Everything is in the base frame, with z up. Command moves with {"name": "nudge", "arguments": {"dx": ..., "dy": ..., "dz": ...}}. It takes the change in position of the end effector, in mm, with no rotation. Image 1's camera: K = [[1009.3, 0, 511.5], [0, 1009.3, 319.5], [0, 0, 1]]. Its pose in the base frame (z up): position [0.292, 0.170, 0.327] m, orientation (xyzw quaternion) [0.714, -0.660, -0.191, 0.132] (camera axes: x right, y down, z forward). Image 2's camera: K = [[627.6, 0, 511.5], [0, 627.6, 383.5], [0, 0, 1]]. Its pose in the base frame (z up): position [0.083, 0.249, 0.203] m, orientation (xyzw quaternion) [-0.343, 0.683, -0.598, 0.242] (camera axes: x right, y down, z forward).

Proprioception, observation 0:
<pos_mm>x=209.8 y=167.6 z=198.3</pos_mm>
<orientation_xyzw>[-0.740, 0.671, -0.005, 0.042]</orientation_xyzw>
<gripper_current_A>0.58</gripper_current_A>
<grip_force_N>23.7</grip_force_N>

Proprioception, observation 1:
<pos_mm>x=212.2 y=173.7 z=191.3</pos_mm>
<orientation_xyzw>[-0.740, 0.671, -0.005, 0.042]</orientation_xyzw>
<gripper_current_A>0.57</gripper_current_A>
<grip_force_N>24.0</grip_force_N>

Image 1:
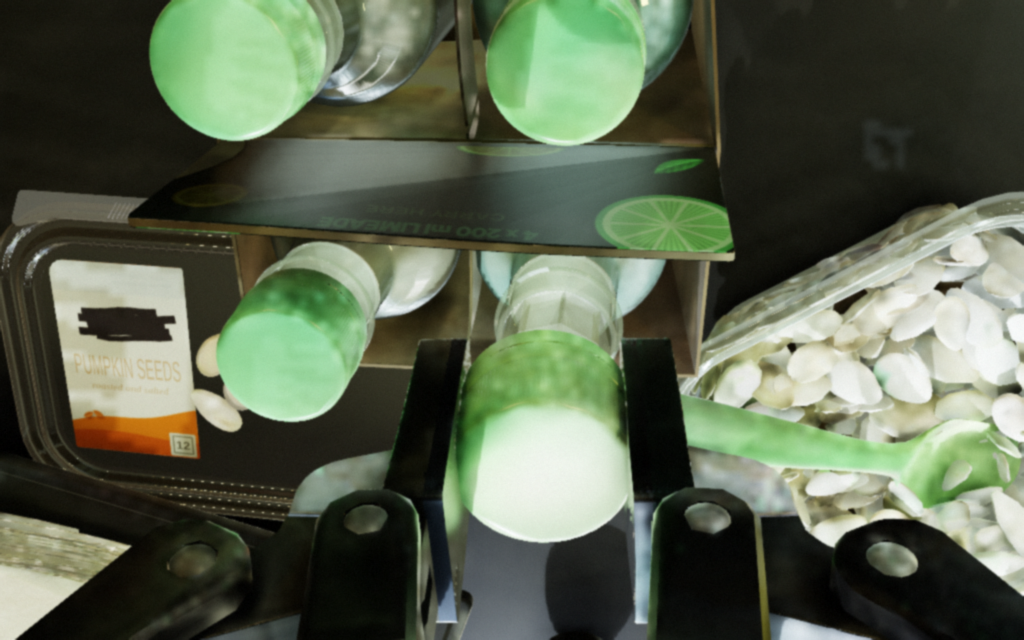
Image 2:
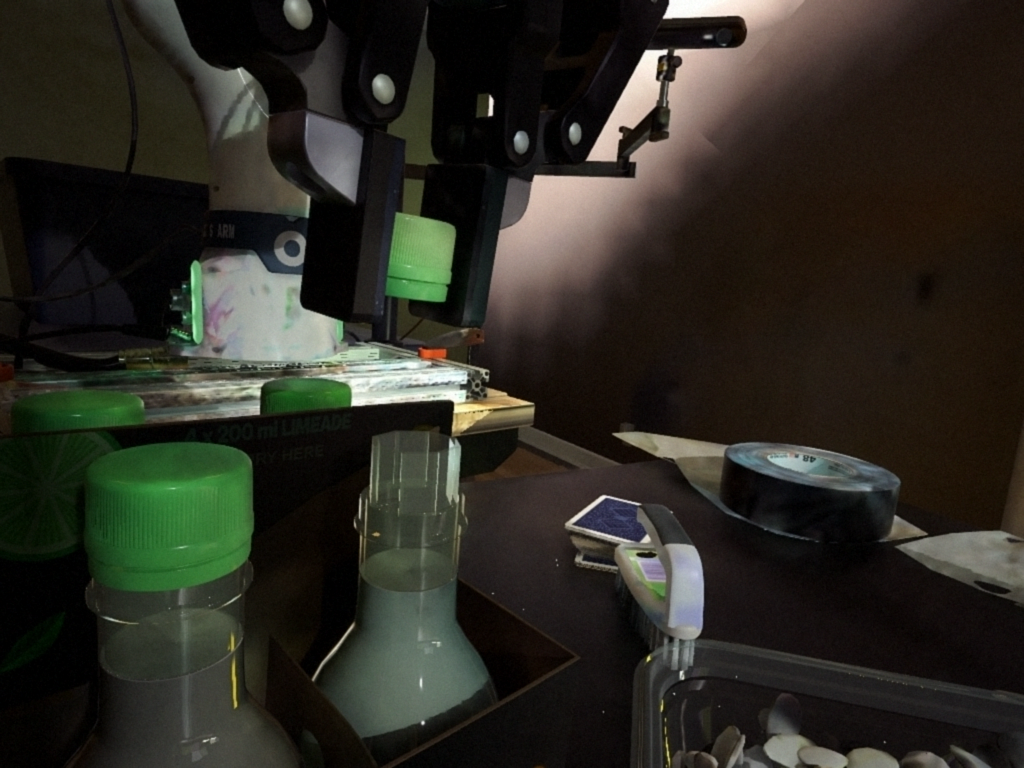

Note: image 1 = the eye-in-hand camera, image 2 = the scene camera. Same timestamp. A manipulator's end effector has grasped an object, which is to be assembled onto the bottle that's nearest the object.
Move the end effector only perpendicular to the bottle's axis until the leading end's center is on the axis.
{"name": "nudge", "arguments": {"dx": -13.5, "dy": -0.1, "dz": 0.0}}
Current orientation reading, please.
[-0.740, 0.671, -0.005, 0.042]
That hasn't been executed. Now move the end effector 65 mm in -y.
{"name": "nudge", "arguments": {"dx": 0.0, "dy": -65.0, "dz": 0.0}}
